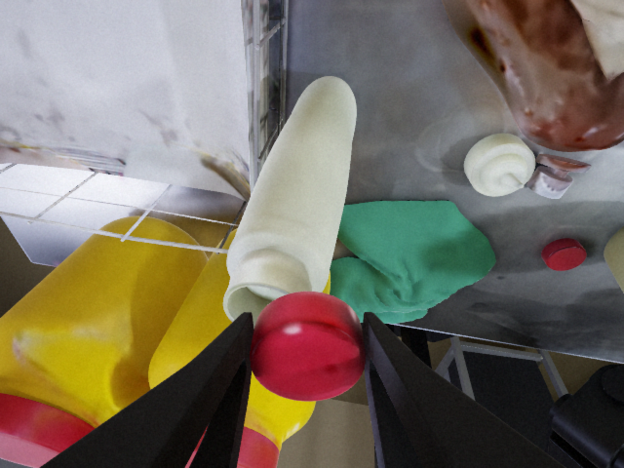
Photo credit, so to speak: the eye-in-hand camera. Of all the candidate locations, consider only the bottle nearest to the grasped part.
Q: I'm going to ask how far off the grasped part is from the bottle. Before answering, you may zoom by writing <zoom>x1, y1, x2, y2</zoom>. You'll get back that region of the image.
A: <zoom>200, 198, 470, 468</zoom>
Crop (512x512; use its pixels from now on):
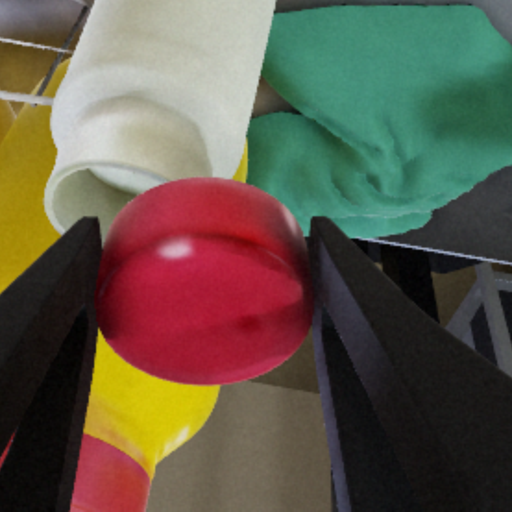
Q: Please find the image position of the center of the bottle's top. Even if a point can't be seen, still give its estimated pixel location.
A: [121, 217]
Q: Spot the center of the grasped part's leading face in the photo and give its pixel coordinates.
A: [205, 257]
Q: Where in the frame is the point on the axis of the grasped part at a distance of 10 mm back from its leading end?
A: [204, 299]
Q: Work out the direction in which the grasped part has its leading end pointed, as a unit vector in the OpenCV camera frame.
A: [0.00, -0.45, 0.89]
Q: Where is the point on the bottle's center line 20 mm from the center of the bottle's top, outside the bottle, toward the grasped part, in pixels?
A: [92, 309]
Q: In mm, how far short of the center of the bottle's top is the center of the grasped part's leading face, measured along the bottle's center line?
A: 7.0 mm
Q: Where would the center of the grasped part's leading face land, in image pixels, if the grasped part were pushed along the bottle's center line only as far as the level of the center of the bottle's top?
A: [210, 227]
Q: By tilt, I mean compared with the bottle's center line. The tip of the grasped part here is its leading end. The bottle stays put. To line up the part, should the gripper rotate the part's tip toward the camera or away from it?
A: Rotate the tip 13° toward the camera.
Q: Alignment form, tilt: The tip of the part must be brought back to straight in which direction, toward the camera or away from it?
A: The tip must be brought back 13° toward the camera.
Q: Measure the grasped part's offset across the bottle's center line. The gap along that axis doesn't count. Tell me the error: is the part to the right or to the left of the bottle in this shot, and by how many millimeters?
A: To the right, 17.9 millimeters
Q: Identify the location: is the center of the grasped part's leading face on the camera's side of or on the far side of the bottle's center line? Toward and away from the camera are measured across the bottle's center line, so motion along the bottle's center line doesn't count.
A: Camera's side
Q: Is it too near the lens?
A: Yes
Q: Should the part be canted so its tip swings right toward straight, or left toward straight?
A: Right
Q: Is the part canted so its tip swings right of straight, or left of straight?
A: Left
